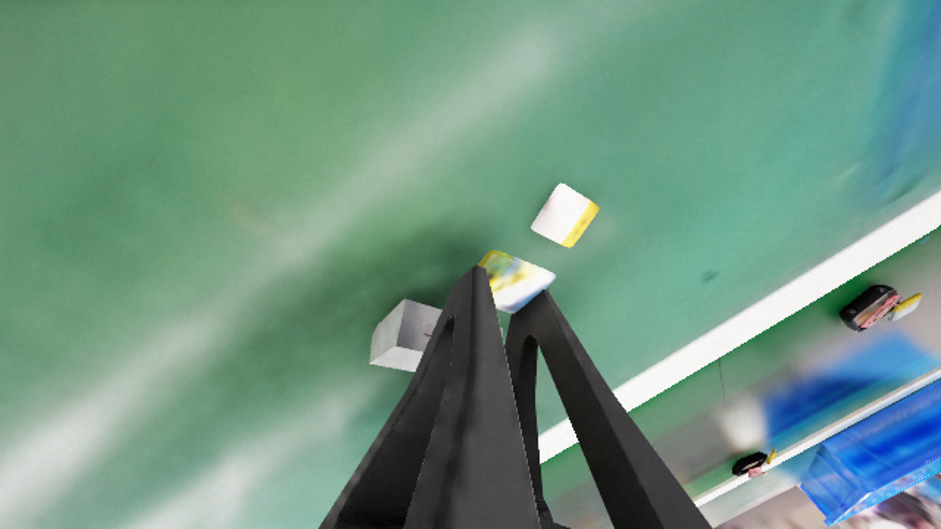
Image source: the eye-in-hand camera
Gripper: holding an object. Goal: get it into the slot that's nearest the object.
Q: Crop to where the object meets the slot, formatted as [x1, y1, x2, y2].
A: [360, 220, 550, 410]
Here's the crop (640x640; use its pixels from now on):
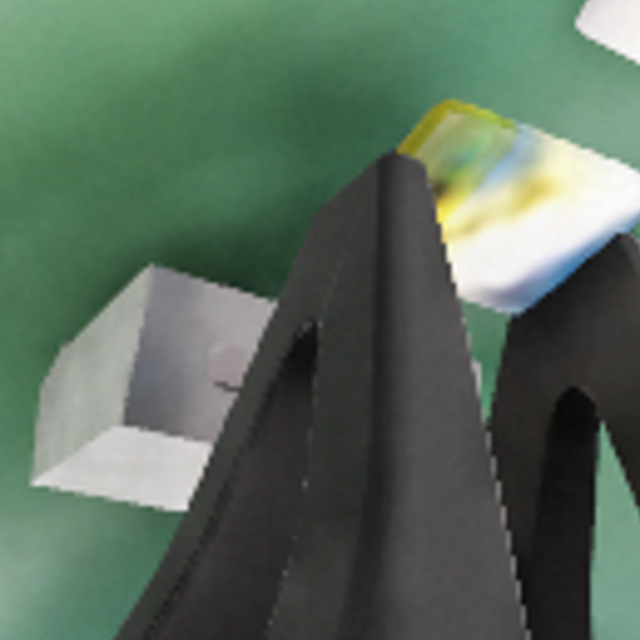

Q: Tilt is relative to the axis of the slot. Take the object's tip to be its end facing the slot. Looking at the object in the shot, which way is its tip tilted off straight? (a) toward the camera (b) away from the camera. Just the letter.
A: a

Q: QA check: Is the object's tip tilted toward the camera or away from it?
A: The tip is tilted 6.1° toward the camera.

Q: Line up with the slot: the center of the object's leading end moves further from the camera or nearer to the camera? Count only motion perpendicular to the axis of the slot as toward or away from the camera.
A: nearer

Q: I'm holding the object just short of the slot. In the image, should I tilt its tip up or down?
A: Up

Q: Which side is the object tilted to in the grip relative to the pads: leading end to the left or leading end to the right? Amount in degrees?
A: 0.0 degrees

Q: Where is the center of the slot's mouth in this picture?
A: (312, 388)

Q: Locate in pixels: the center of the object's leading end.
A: (425, 281)

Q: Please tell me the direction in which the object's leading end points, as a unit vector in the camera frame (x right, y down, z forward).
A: [-0.50, 0.62, 0.61]

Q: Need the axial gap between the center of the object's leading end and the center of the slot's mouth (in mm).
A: 20.5 mm

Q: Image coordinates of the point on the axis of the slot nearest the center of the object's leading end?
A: (415, 335)

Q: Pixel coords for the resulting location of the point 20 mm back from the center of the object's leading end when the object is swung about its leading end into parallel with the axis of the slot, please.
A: (560, 202)

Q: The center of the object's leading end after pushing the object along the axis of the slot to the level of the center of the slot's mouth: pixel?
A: (324, 340)
